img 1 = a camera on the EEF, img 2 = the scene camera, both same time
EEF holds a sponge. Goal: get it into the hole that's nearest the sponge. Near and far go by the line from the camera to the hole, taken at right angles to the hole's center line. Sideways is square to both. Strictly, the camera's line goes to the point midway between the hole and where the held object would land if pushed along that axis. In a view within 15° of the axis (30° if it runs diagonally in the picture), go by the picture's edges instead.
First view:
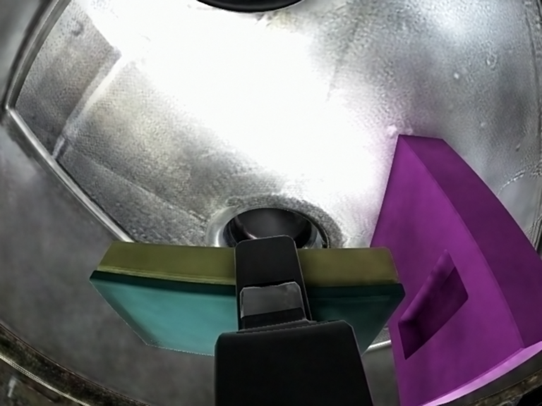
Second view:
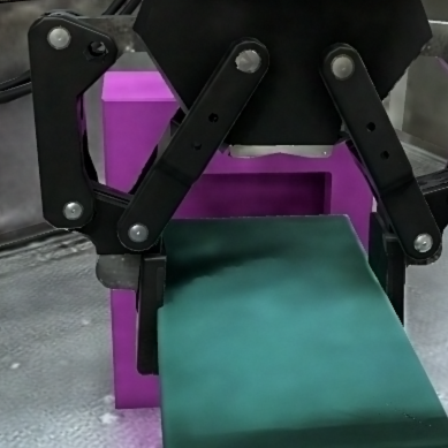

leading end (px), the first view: (376, 310)
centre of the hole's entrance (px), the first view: (425, 313)
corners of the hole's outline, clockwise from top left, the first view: (445, 246), (469, 297), (405, 361), (397, 322)
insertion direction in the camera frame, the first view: [1.00, 0.01, -0.08]
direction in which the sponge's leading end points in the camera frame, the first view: [1.00, 0.00, -0.07]
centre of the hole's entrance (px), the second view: (242, 204)
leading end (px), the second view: (252, 246)
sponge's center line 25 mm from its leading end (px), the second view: (261, 281)
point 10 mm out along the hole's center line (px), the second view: (245, 215)
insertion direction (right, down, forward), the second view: [-0.19, -0.40, 0.90]
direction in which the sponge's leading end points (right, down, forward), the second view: [-0.19, -0.38, 0.90]
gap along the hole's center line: 25 mm
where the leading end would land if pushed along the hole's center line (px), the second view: (245, 216)
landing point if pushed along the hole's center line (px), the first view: (421, 306)

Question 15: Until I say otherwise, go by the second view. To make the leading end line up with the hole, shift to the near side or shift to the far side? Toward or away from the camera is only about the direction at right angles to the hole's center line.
near side

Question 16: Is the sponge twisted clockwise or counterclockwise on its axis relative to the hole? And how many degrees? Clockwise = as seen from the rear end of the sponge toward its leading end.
0°

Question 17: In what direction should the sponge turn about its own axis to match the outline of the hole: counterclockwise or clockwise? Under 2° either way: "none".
none

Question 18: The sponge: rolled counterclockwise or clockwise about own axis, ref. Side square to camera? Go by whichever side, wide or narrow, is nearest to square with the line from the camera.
clockwise
